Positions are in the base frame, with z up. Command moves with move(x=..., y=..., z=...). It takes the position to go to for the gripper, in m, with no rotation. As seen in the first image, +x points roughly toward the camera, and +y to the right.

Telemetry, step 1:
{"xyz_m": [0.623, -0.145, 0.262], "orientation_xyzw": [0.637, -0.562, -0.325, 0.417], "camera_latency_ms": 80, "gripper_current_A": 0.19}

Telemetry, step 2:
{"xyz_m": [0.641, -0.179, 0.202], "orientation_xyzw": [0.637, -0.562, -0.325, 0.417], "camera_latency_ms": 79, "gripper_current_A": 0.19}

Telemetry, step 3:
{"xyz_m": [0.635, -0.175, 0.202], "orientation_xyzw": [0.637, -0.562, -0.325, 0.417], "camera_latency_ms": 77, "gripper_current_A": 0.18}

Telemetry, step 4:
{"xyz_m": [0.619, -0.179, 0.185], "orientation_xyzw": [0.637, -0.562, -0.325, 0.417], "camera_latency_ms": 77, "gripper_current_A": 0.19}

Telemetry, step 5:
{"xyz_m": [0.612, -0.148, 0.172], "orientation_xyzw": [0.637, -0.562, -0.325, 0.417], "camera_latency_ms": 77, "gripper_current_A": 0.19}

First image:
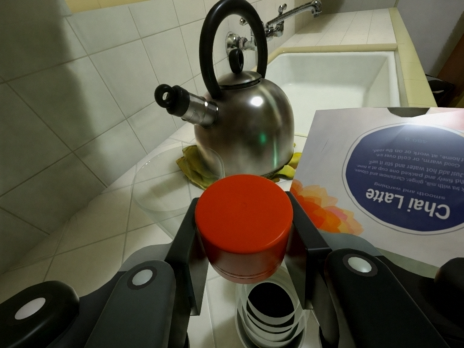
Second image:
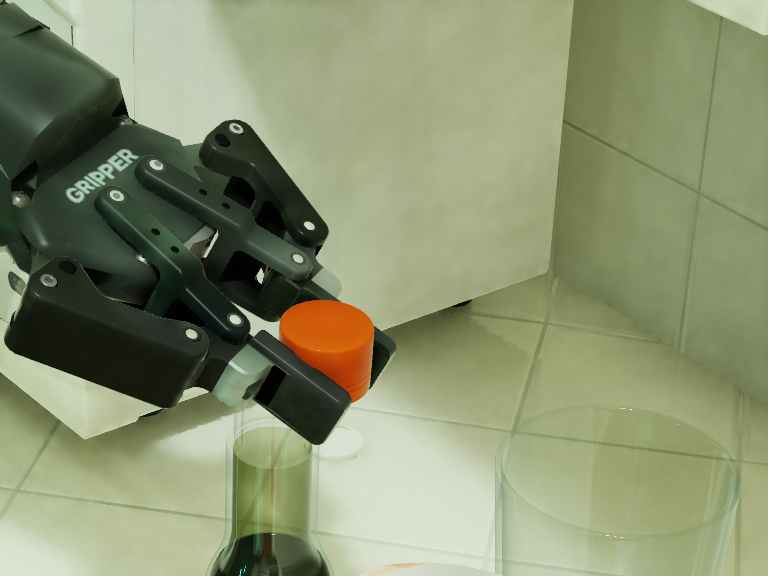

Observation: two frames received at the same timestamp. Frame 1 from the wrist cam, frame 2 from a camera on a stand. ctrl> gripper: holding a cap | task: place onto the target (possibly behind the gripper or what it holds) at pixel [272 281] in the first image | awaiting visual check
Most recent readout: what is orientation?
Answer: [0.637, -0.562, -0.325, 0.417]
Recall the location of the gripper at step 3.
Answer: [0.635, -0.175, 0.202]
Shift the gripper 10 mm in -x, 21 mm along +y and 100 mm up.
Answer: move(x=0.602, y=-0.127, z=0.272)
